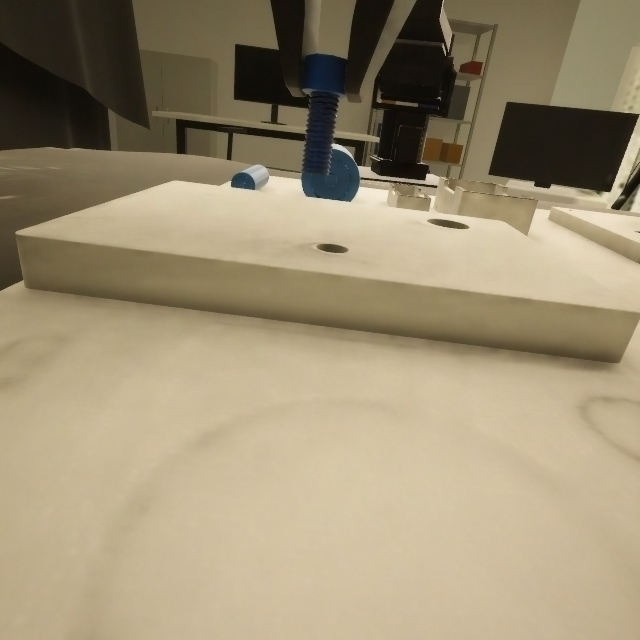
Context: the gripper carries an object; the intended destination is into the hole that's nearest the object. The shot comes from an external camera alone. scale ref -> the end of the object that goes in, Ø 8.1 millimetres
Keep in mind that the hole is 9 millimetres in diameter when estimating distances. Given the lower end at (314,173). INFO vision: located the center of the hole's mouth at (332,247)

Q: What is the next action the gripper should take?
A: Swing the object's upper end 6 degrees towards the camera, pivoting on its lower end. Shift the object 7.2 mm right and 8.1 mm towards the camera. Then push it straight in.
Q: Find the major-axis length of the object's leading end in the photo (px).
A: 30
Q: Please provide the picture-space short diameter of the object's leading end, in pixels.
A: 0
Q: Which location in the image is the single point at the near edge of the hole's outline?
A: (332,252)
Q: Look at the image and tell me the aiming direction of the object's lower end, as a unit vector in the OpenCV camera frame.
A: [-0.14, 0.94, 0.32]
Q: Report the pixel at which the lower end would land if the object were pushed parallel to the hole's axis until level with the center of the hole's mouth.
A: (308,237)
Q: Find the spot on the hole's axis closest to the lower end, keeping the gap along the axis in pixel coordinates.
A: (340,180)
